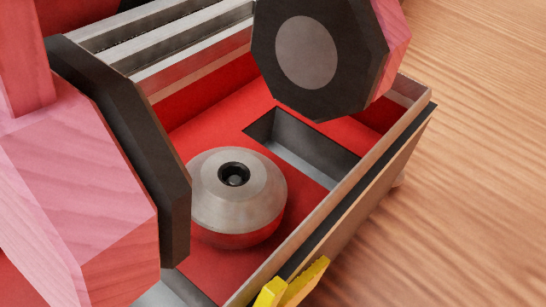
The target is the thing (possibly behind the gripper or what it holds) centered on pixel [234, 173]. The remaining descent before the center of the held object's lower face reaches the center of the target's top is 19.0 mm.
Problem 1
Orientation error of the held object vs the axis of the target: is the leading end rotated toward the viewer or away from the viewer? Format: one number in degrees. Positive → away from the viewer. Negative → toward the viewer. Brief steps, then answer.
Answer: Leading end at (224, 158)
30 mm back along its center line: (234, 65)
If it were straight, that would be at (229, 70)
The difference has a component of 5.6 px away from the viewer
At about 2.57 px/mm, that's 5.6 / 2.57 = 2.2 mm
Its upper end leans asin(2.2 / 30) = 4° that way, so its leading end points toward the viewer
Final answer: -4
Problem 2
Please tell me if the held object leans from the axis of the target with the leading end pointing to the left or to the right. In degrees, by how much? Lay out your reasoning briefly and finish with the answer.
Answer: Leading end at (224, 158)
30 mm back along its center line: (234, 65)
If it were straight, that would be at (229, 70)
The difference has a component of 3.9 px to the right
At about 4.4 px/mm, that's 3.9 / 4.4 = 0.9 mm
Its upper end leans asin(0.9 / 30) = 2° that way, so its leading end points to the left
Final answer: 2° left
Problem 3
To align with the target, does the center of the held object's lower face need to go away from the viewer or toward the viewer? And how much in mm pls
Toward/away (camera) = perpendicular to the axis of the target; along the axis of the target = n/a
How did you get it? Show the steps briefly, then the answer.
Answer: Leading end at (224, 158), target at (234, 173)
Gap along the axis ≈ 19.0 mm
Pushed straight on, it lands at (221, 199)
Its miss has a component of 26.3 px toward the viewer
Scale that way ≈ 2.43 px/mm
Offset = 26.3 / 2.43 = 10.8 mm
Final answer: 10.8 mm away
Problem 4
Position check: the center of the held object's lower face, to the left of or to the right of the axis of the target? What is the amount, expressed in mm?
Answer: 3.3 mm left
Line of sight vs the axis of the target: 40°
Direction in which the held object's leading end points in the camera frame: [-0.15, 0.73, 0.67]
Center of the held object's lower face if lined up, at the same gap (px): (237, 132)
